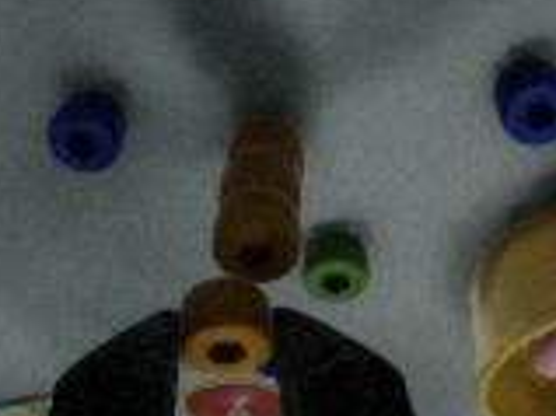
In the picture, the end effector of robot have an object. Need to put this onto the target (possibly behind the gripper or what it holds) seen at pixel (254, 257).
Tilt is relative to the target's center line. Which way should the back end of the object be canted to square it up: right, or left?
It should be canted left.
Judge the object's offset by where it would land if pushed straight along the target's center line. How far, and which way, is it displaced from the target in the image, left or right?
7.6 mm left
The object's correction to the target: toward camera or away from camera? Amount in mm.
Toward camera, 9.3 mm.
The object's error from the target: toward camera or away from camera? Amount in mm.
Away from camera, 9.3 mm.
